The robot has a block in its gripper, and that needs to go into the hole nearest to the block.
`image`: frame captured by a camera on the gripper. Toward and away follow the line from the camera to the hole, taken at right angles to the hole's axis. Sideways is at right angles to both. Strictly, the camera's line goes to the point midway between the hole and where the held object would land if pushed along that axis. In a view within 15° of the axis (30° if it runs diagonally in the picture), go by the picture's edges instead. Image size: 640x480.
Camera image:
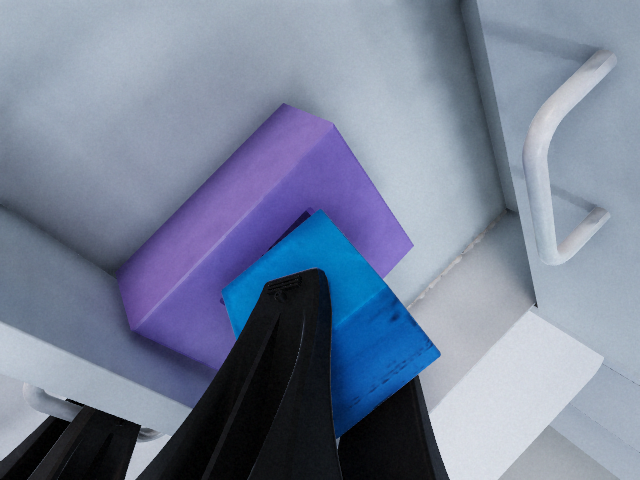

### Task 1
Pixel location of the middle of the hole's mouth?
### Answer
[300, 283]

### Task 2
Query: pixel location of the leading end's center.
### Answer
[304, 282]

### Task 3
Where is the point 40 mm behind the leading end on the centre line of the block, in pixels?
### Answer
[347, 354]

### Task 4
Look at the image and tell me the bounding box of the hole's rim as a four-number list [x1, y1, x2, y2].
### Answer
[218, 205, 366, 348]

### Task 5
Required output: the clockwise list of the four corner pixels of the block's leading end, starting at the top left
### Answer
[218, 290], [319, 206], [375, 275], [291, 344]

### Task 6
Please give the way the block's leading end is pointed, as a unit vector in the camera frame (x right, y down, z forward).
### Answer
[-0.38, -0.51, 0.77]

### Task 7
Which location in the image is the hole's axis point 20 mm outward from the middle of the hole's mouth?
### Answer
[324, 310]

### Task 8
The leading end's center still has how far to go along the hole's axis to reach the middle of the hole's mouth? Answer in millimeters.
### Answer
7.5 mm

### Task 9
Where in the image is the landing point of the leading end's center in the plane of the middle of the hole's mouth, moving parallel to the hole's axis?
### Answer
[295, 273]

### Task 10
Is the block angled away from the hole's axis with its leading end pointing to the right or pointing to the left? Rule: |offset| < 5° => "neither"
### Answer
Right

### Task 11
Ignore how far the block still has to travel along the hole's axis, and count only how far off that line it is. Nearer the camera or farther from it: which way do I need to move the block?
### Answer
Farther from it.

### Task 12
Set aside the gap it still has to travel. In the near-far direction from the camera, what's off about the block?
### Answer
It's too near the camera.

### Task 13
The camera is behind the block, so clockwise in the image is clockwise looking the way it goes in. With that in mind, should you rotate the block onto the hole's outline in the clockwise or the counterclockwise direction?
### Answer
Rotate it in the counterclockwise direction.
